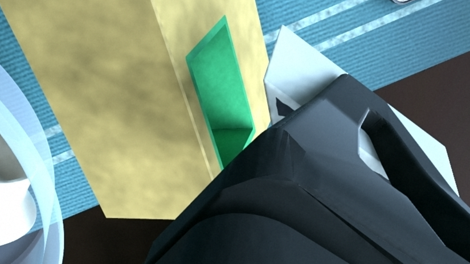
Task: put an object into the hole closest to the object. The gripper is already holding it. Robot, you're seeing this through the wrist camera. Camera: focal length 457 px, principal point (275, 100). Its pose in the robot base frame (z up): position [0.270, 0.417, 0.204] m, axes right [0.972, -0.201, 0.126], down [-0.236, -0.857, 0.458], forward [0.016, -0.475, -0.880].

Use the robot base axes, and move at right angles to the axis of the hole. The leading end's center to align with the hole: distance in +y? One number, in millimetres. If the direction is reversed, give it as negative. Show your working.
Move down in the image ≈ -7.2 mm, along [-0.19, -0.86, 0.48]
Move away from the camera ≈ 27.2 mm, along [0.31, -0.52, -0.80]
y: -7.2 × -0.86 + 27.2 × -0.52 = -8.0 mm
Answer: -8.0
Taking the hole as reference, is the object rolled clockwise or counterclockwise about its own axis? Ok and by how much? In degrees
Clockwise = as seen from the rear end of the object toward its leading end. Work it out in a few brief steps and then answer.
Across its leading end, its midline runs from (272, 48) to (295, 185)
Matched to the hole, that would run from (273, 47) to (295, 186)
So it's rolled about 2° counterclockwise
Answer: 2 degrees counterclockwise
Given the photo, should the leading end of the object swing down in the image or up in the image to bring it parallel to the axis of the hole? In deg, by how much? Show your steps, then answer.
Leading end at (285, 123)
30 mm back along its center line: (411, 117)
If it were straight, that would be at (411, 117)
The difference has a component of 0.1 px down in the image
At about 4.34 px/mm, that's 0.1 / 4.34 = 0.0 mm
Its rear end leans asin(0.0 / 30) = 0° that way
Answer: 0 degrees
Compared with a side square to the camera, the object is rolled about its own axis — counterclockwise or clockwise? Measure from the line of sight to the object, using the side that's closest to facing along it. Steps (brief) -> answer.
Across its leading end, its midline runs from (272, 48) to (295, 185)
Square to the camera, that would run from (281, 41) to (289, 205)
So it's rolled about 34° counterclockwise
Answer: Counterclockwise
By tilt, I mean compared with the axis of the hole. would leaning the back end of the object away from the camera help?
no
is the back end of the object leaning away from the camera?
yes
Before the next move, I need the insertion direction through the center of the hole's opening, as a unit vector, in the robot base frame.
[-0.93, 0.00, -0.36]
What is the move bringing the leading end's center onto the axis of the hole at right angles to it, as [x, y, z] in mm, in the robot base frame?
[9.7, -7.9, -25.2]
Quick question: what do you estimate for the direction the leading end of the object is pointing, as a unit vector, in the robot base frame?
[-0.96, 0.06, -0.27]
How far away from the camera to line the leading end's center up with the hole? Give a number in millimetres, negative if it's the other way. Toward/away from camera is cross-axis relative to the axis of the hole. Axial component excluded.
27.2
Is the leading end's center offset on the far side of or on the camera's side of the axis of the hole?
Camera's side
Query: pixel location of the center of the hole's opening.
(226, 100)
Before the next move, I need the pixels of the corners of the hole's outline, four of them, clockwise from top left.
(225, 23), (253, 128), (227, 180), (190, 63)
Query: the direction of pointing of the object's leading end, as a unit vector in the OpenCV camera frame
[-0.98, 0.05, 0.20]
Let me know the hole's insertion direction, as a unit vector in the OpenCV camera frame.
[-0.95, 0.06, 0.30]
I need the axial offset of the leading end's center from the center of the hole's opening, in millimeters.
27.3
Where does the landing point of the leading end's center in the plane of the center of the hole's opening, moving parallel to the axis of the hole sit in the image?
(186, 127)
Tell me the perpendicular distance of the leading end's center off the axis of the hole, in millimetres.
28.1
